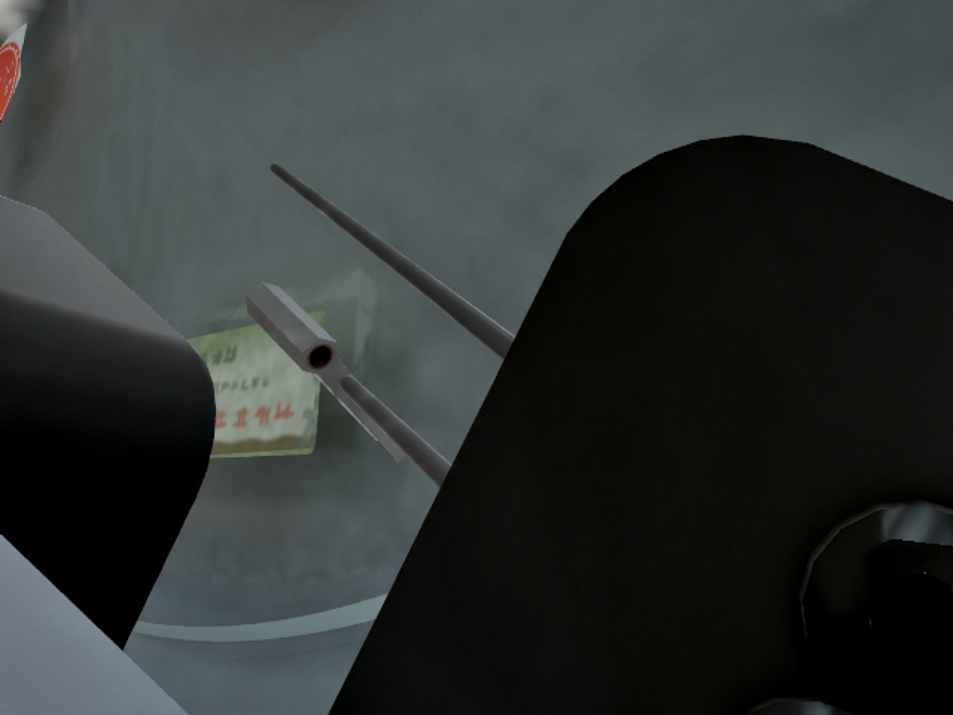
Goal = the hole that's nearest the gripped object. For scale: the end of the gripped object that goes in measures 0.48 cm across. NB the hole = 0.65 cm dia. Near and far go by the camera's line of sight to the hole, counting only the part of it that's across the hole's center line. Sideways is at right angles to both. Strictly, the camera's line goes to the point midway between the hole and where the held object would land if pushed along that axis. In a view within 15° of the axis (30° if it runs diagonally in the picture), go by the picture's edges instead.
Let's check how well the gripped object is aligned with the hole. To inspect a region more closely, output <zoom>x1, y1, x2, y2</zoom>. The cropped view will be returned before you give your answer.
<zoom>260, 320, 420, 480</zoom>
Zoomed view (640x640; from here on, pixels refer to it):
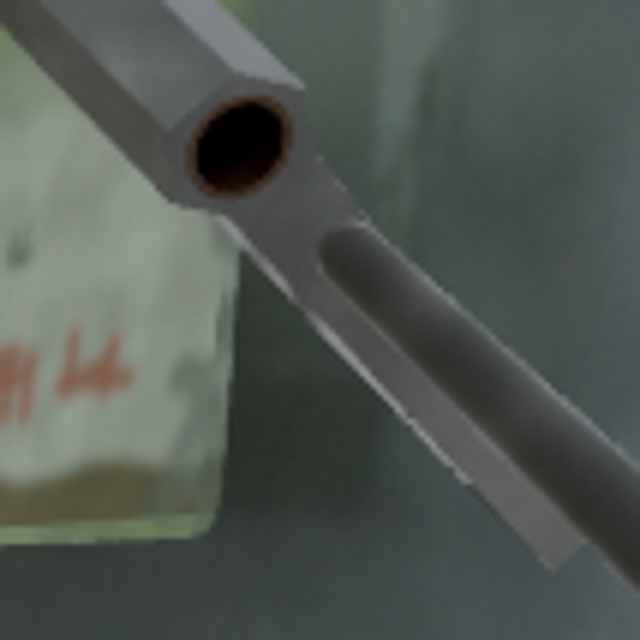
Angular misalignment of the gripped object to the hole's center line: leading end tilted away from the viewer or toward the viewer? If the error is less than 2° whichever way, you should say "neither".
Away
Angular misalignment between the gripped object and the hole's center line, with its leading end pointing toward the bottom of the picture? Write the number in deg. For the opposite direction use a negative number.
+1
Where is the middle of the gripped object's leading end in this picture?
(341, 246)
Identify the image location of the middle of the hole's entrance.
(240, 147)
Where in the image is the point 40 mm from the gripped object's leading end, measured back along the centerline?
(588, 481)
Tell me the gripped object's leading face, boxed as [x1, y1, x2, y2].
[309, 214, 373, 278]
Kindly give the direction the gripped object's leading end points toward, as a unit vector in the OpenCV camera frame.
[-0.46, -0.31, 0.84]
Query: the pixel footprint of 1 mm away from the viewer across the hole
11.7
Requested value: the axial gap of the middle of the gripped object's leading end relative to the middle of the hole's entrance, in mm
14.8 mm
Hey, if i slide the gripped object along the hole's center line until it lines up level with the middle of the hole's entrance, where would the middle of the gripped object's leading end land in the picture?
(238, 143)
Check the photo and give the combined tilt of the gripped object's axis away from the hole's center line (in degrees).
13°
